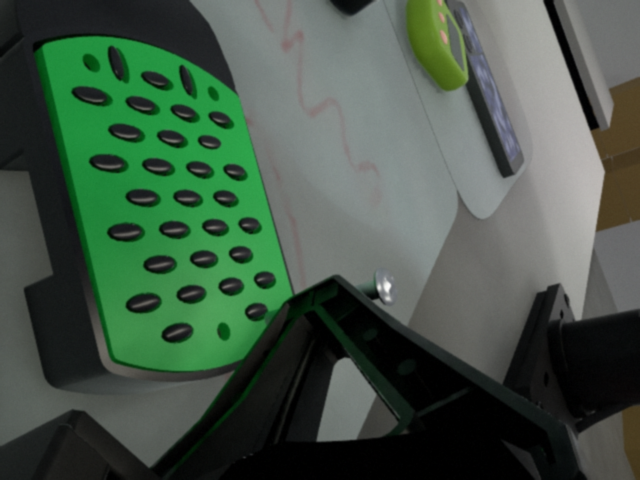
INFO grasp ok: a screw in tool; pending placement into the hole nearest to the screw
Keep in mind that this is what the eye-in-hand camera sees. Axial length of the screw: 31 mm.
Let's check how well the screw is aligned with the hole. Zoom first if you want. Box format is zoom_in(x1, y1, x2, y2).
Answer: zoom_in(130, 200, 390, 460)
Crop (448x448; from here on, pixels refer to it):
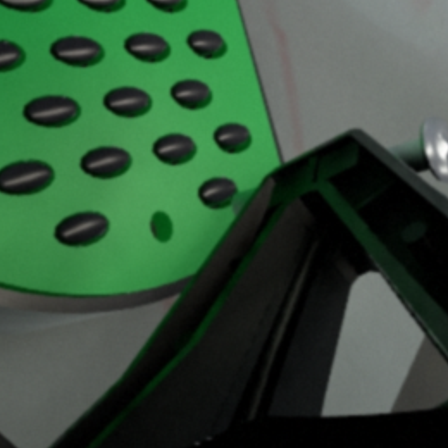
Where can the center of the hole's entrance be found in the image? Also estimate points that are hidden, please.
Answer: [161, 226]
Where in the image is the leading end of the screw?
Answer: [240, 207]
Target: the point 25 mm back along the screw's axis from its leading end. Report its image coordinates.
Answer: [406, 159]
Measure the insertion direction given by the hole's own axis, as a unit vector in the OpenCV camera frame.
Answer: [-0.81, 0.29, 0.51]
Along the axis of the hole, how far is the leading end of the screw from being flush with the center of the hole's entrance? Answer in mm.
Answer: 13 mm
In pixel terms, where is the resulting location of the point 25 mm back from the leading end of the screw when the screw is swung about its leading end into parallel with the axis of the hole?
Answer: [404, 160]
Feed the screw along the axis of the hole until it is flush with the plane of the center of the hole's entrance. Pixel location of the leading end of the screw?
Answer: [170, 226]
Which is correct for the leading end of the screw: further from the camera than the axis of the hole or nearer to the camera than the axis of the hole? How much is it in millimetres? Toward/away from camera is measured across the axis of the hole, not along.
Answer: further, 2 mm
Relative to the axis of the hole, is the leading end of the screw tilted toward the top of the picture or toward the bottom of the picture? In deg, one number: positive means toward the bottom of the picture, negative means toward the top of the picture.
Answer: 0
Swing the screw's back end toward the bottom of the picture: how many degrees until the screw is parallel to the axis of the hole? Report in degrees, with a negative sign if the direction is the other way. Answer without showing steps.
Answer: 0
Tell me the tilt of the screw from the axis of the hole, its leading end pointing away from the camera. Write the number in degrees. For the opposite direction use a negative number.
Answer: -2
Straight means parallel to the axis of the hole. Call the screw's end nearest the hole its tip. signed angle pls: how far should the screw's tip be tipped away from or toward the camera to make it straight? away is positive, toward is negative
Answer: +2°
